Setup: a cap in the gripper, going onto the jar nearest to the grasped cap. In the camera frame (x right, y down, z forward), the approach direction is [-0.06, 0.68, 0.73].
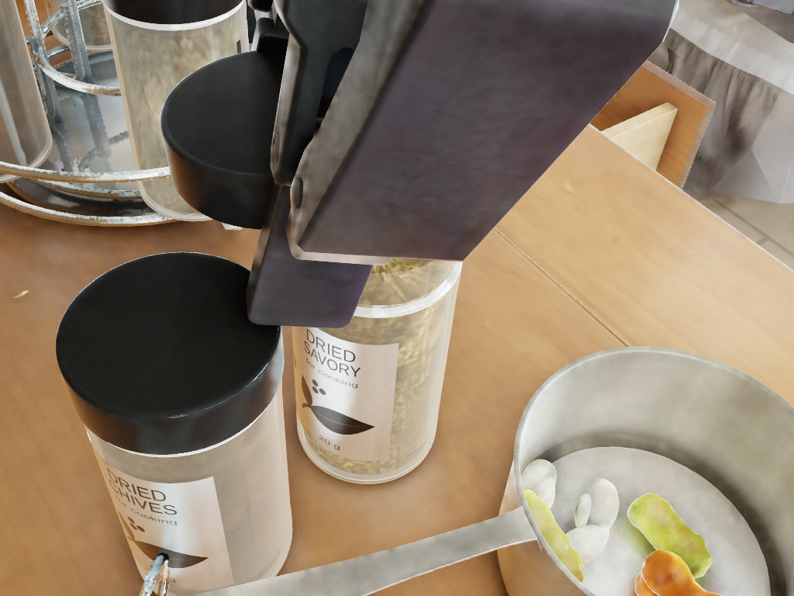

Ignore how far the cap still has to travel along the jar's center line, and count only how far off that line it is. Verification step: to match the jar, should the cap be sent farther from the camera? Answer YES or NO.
YES

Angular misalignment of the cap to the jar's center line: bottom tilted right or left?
Right

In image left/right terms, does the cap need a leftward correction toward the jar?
No

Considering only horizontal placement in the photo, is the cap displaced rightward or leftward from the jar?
It's displaced leftward.

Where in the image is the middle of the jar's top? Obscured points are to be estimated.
[375, 246]

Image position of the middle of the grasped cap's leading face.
[279, 157]

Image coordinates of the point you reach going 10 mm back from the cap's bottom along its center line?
[275, 117]

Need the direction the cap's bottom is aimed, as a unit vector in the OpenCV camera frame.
[-0.01, 0.68, 0.73]

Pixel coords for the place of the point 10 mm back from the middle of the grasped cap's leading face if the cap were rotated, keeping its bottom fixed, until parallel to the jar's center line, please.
[277, 117]

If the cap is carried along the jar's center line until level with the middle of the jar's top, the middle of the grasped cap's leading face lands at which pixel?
[286, 270]

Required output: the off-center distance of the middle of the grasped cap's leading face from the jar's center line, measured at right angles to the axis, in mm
23.2 mm
